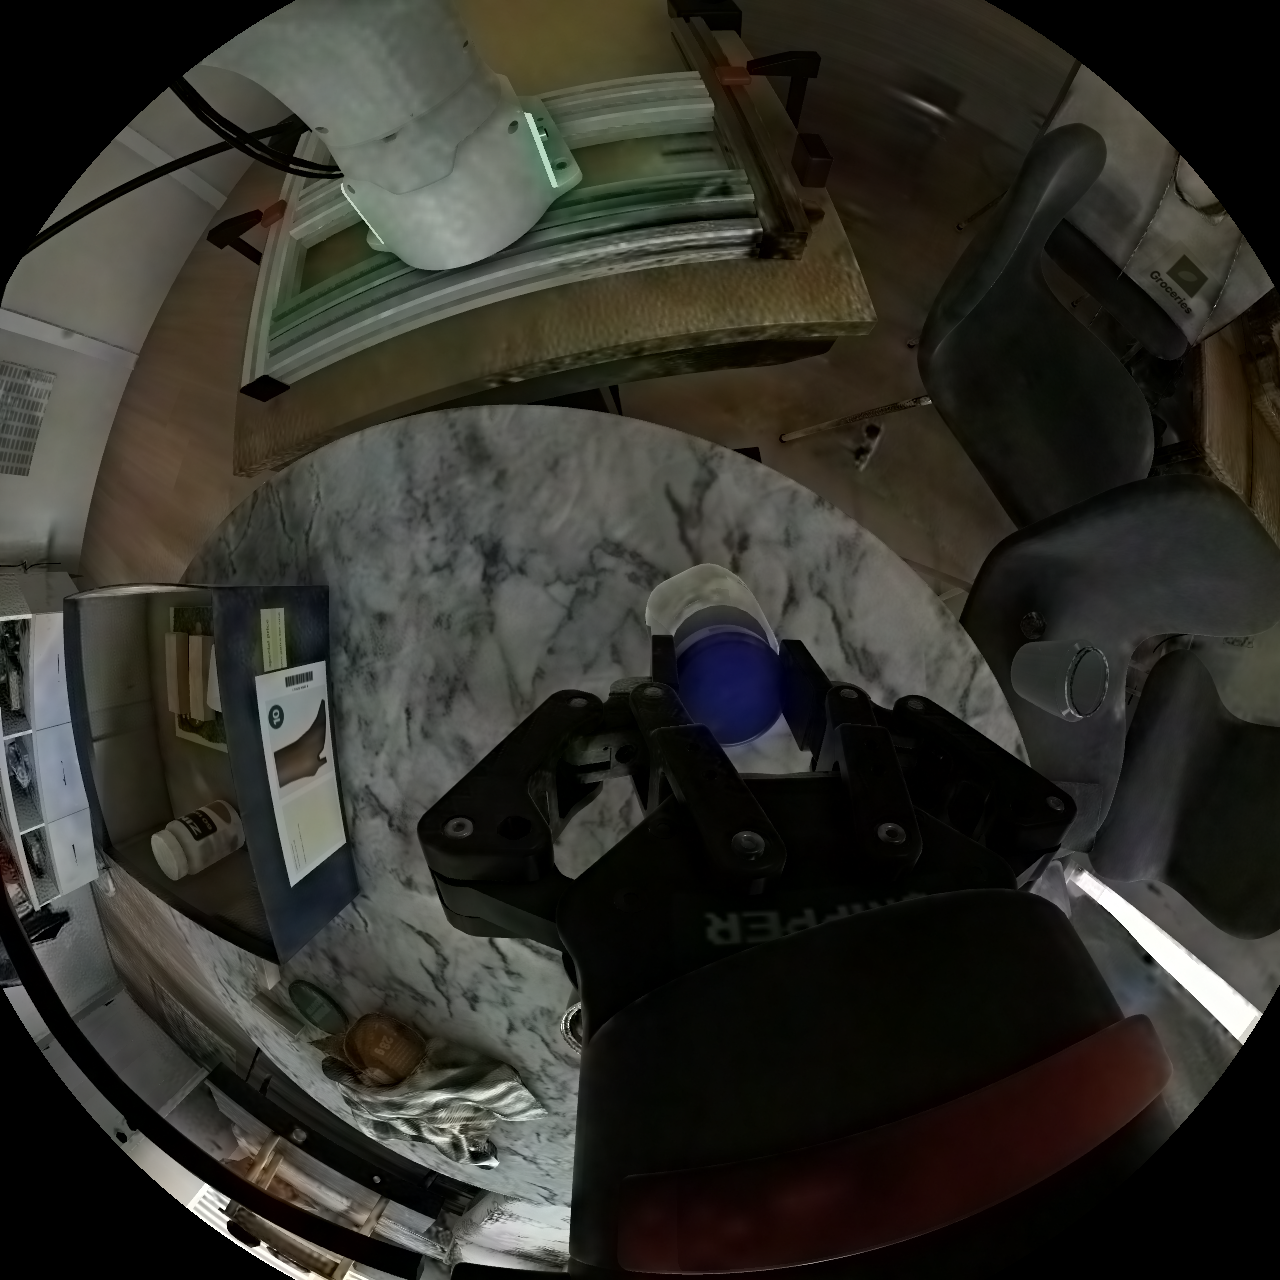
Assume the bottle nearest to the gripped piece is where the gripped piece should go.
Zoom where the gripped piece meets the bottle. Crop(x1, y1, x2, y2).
crop(610, 550, 830, 770)
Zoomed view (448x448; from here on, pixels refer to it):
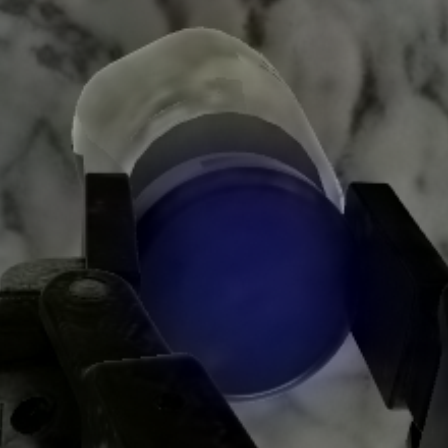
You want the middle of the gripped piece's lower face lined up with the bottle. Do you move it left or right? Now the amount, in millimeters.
left, 0.3 mm
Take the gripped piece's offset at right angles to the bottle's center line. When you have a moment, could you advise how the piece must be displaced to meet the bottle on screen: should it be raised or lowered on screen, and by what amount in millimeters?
Raised, 7.8 mm
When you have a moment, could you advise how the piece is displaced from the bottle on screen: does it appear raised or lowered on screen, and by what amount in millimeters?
Lowered, 7.8 mm
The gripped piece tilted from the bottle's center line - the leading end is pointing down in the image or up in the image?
up
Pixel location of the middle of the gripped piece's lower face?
(227, 262)
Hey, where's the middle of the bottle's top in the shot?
(225, 214)
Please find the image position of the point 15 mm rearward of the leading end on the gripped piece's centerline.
(242, 289)
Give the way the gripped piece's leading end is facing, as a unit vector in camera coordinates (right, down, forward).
[0.01, -0.20, 0.98]
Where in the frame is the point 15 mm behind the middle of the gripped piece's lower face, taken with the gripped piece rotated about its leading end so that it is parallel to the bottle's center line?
(234, 278)
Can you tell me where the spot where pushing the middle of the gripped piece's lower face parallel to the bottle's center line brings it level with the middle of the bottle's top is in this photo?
(225, 258)
